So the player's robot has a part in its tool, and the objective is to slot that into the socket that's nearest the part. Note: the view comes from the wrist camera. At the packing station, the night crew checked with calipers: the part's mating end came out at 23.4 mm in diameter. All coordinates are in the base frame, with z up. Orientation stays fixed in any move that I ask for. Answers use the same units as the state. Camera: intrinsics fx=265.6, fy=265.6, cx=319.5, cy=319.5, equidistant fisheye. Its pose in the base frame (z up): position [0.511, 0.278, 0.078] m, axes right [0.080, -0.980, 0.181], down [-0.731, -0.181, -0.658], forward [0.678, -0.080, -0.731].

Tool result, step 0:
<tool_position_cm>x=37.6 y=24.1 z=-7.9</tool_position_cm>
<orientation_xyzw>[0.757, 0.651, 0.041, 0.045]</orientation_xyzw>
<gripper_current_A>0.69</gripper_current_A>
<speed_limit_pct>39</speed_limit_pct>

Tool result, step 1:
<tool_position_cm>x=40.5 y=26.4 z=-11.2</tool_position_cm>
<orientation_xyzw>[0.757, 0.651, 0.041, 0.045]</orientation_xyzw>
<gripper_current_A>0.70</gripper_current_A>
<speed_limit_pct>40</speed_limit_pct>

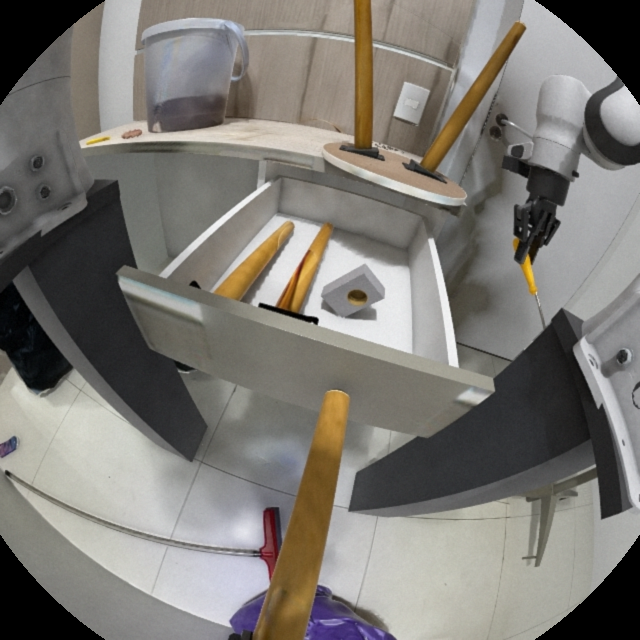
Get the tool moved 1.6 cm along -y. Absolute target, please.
x=40.5 y=24.8 z=-11.2
